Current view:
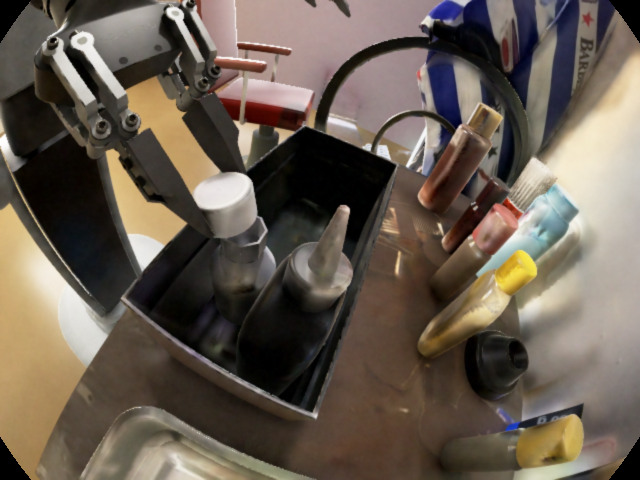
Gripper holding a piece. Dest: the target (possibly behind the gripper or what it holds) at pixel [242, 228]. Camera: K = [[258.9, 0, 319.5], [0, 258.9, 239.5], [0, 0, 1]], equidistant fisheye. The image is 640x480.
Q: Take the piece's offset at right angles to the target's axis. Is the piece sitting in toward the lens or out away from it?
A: out

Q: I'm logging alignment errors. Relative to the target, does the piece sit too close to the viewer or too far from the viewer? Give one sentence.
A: It sits too far from the viewer.

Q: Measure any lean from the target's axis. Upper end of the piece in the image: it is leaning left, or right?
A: left

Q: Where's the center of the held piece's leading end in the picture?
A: (228, 216)

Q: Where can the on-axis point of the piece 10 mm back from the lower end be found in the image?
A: (223, 202)

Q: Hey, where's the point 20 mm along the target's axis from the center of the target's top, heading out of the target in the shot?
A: (243, 201)

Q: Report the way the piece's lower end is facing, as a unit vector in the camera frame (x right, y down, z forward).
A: [0.00, 0.66, 0.75]

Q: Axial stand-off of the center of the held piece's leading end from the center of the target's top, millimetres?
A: 6.3 mm

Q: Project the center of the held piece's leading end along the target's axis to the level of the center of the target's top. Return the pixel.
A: (228, 224)
